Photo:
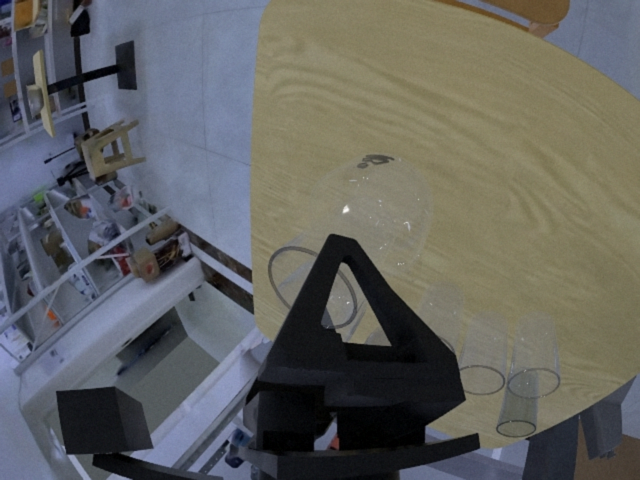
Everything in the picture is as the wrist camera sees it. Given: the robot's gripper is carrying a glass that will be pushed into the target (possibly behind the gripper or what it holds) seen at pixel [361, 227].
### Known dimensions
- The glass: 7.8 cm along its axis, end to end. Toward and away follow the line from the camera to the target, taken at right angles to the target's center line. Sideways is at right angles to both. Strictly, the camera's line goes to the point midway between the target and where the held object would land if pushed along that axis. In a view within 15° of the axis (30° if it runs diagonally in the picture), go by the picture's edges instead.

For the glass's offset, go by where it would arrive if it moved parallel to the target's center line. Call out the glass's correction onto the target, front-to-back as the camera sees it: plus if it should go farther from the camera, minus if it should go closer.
+6.9 mm
